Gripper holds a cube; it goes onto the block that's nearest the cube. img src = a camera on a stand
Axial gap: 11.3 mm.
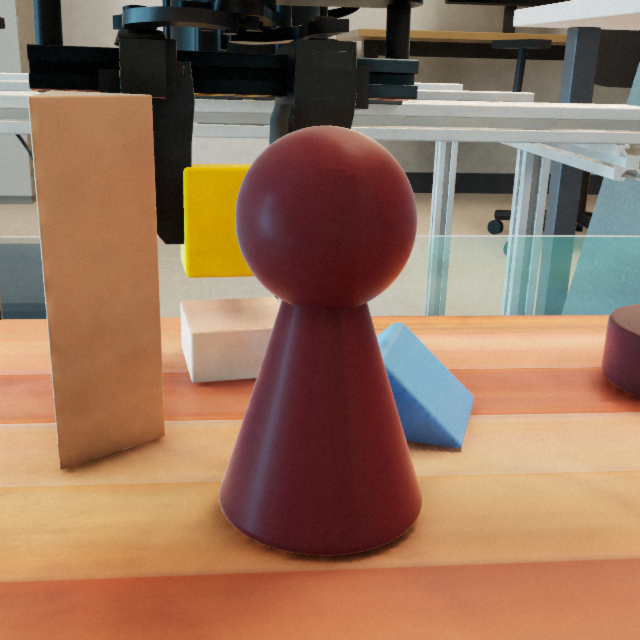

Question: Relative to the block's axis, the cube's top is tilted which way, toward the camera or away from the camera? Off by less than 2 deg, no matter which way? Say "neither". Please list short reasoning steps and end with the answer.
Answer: If it were straight, the cube would be seen about 75° from end-on
It's seen about 81° from end-on
Its top leans 81 - 75 = 6° away from the camera, so its leading end points toward the camera
Final answer: Away
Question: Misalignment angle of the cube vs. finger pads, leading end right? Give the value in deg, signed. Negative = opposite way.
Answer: 0
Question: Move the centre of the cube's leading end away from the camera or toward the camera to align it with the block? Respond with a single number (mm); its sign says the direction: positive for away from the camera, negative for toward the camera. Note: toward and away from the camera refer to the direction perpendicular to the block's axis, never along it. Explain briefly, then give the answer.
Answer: Leading end at [234, 268], block at [236, 312]
Gap along the axis ≈ 11.3 mm
Pushed straight on, it lands at [235, 307]
Its miss has a component of 5.3 px away from the camera
Scale that way ≈ 1.08 px/mm
Offset = 5.3 / 1.08 = 4.9 mm
Final answer: -4.9
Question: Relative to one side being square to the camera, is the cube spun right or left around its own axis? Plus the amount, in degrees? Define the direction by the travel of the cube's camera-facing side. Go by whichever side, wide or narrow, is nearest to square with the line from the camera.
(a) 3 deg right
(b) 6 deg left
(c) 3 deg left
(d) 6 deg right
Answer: d
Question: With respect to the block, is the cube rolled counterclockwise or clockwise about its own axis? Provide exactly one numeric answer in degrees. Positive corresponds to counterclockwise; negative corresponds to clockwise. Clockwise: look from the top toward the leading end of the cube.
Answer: -3
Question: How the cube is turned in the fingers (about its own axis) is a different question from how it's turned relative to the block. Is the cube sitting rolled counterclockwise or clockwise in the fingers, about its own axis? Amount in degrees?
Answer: Clockwise, 2 deg
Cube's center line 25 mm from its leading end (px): [233, 177]
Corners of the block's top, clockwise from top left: [179, 300], [276, 295], [298, 326], [189, 332]
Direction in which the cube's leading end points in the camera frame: [-0.01, 0.98, 0.22]
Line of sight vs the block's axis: 72 deg
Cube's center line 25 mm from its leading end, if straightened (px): [233, 178]
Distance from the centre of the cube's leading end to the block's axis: 4.9 mm
